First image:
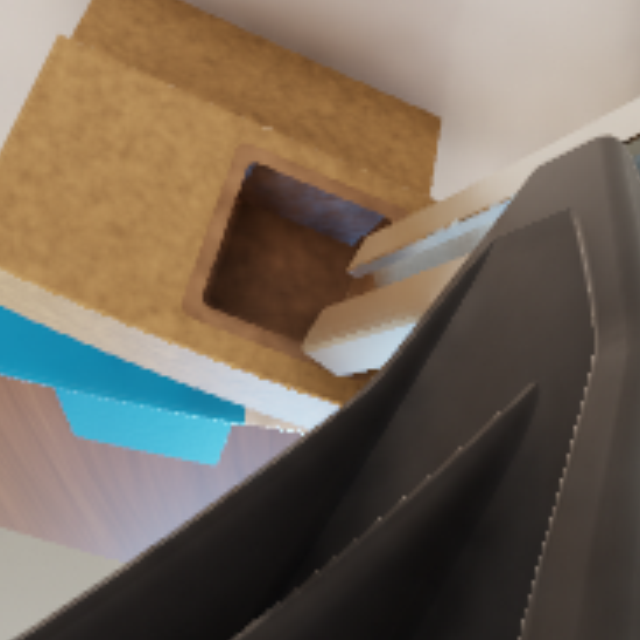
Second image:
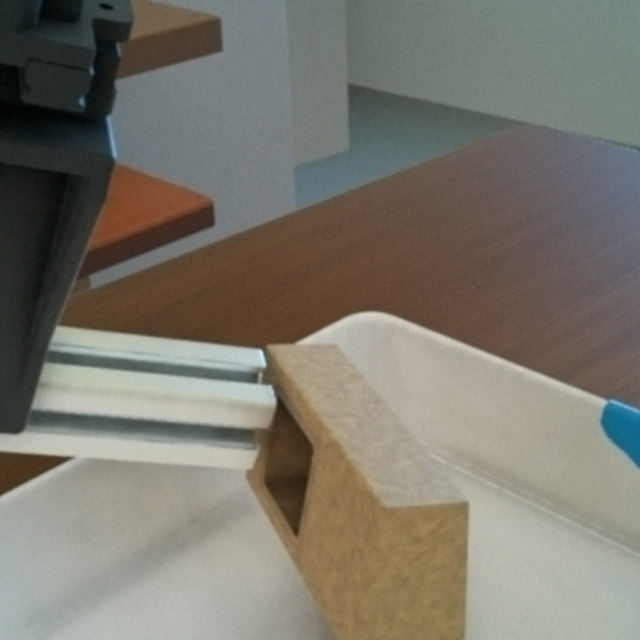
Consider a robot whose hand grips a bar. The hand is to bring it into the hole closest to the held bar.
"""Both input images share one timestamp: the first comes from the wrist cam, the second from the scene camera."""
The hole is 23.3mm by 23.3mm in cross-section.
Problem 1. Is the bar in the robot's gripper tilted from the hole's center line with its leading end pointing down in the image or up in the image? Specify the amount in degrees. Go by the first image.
Up, 7°
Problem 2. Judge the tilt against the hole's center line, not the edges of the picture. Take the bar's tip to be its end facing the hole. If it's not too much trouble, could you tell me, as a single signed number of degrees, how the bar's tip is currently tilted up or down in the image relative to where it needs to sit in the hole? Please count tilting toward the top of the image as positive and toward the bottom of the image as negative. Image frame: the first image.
+7°
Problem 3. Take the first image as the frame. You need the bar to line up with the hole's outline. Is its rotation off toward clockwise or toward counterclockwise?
It's off toward clockwise.
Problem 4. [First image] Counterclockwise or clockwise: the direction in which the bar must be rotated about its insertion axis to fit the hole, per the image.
counterclockwise
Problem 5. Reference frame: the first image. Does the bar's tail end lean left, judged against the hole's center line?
No
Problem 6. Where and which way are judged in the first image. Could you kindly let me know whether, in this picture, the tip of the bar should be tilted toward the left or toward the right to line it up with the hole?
The tip should be tilted toward the right.
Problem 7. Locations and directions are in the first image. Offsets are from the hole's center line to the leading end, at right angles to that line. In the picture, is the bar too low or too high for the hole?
It's too low in the picture.
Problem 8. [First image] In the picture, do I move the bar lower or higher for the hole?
Move it higher in the picture.
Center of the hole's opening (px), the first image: (301, 260)
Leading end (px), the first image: (392, 330)
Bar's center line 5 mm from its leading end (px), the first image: (408, 325)
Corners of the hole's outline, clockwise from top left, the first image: (249, 159), (394, 219), (356, 363), (199, 303)
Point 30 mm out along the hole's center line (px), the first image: (382, 183)
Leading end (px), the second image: (255, 409)
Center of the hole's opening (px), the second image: (287, 465)
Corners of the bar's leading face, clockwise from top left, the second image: (260, 347), (276, 406), (250, 471), (236, 411)
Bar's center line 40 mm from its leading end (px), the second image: (79, 392)
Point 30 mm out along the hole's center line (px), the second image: (154, 473)
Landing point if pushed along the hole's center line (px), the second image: (270, 408)
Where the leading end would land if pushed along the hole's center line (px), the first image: (381, 336)
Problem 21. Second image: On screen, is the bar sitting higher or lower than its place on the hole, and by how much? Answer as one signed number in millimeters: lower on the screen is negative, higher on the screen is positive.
+12.9 mm
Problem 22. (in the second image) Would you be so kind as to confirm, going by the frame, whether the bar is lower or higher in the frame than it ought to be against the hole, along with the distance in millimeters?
Higher, 12.9 mm
